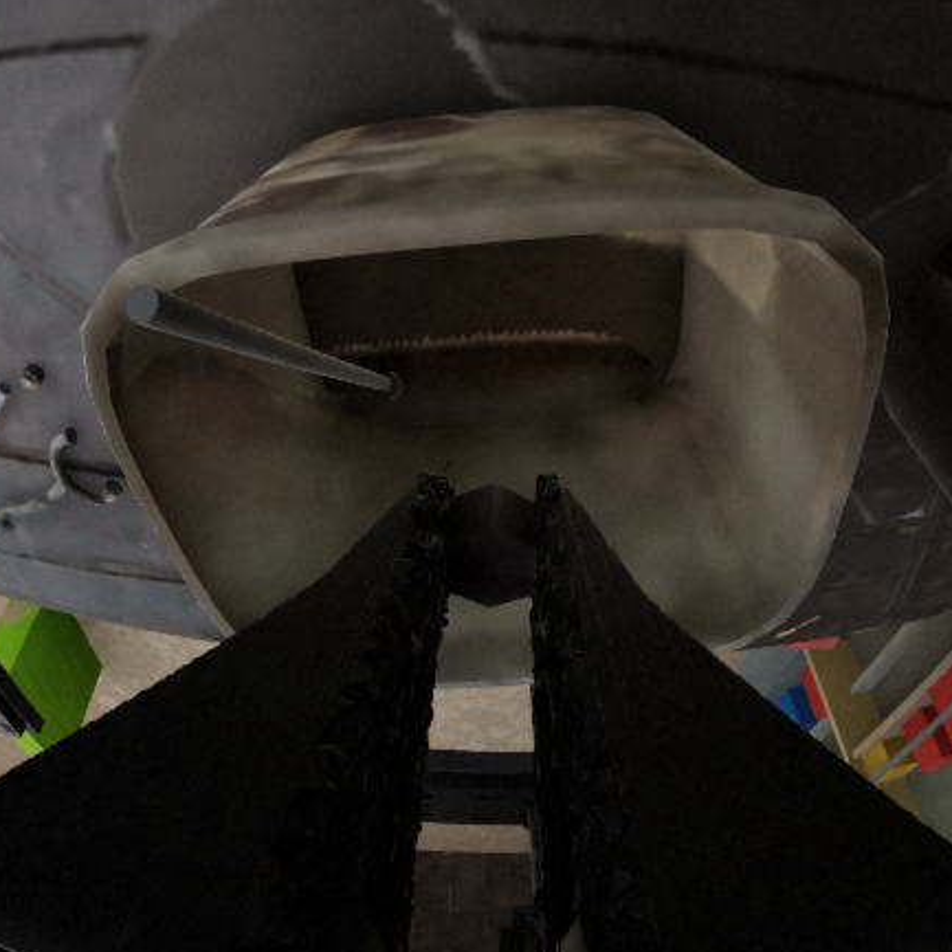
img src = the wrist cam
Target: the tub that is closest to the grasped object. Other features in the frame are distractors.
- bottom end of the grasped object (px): (492, 525)
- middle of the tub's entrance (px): (498, 526)
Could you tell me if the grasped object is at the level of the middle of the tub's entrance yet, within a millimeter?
yes
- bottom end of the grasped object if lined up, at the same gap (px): (498, 530)
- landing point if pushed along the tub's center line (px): (492, 521)
